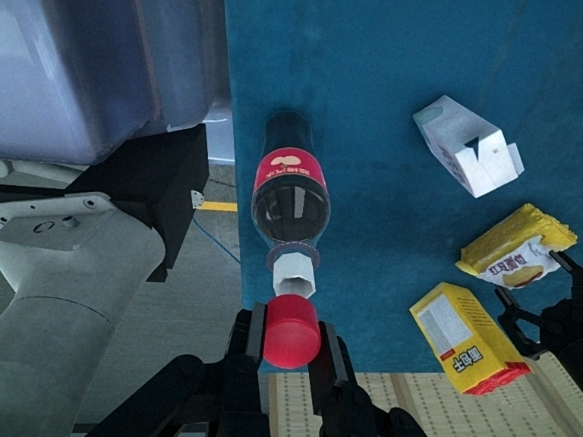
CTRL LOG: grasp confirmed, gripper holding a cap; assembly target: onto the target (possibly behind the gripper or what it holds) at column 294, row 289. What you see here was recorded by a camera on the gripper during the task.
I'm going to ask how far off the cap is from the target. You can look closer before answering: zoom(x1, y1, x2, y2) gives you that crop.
zoom(220, 240, 360, 380)
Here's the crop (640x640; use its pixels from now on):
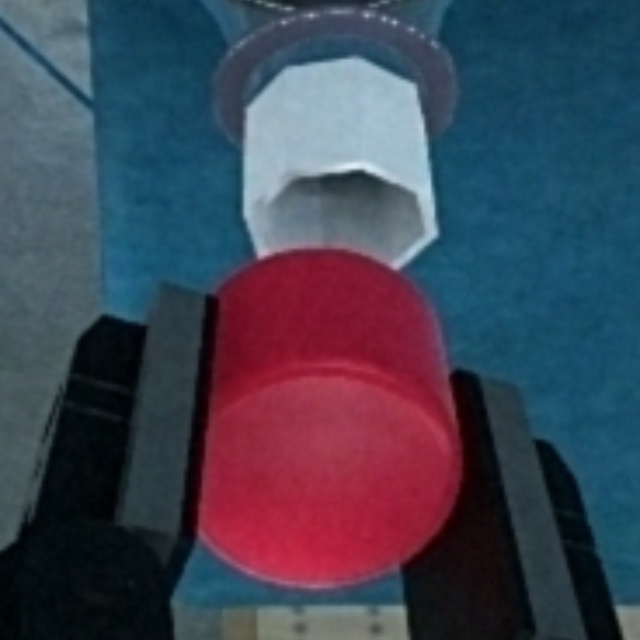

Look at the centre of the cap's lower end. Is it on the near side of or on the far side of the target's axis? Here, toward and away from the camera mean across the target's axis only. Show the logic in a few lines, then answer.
Leading end at (315, 357), target at (341, 224)
Gap along the axis ≈ 15.7 mm
Pushed straight on, it lands at (312, 247)
Its miss has a component of 21.8 px to the far side
Scale that way ≈ 4.9 px/mm
Offset = 21.8 / 4.9 = 4.4 mm
So: Far side

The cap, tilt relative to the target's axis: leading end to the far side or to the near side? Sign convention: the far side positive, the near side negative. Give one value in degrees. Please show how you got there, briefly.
If it were straight, the cap would be seen about 58° from end-on
It's seen about 37° from end-on
Its tail end leans 58 - 37 = 21° to the near side, so its leading end points to the far side
So: +21

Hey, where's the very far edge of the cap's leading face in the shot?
(320, 460)

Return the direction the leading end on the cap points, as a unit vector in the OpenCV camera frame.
[-0.03, -0.31, 0.95]

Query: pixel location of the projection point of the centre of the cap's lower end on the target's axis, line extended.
(346, 334)

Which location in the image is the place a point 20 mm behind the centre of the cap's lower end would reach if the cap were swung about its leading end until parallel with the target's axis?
(319, 524)
